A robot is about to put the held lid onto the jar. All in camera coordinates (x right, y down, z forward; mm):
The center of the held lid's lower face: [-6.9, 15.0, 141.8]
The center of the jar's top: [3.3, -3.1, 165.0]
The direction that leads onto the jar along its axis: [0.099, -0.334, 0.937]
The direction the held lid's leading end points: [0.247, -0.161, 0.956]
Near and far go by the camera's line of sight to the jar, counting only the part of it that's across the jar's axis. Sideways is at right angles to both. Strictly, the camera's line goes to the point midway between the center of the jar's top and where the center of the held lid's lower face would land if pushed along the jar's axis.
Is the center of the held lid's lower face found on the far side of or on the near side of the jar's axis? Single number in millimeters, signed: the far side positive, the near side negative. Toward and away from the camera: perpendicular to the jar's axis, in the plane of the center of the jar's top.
10.9
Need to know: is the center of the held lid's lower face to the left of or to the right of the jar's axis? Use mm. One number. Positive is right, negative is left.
-4.6
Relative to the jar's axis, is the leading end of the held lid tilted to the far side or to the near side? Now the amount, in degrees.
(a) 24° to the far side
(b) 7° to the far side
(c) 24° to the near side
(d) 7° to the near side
b
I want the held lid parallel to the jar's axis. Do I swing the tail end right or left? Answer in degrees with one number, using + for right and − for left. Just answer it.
11
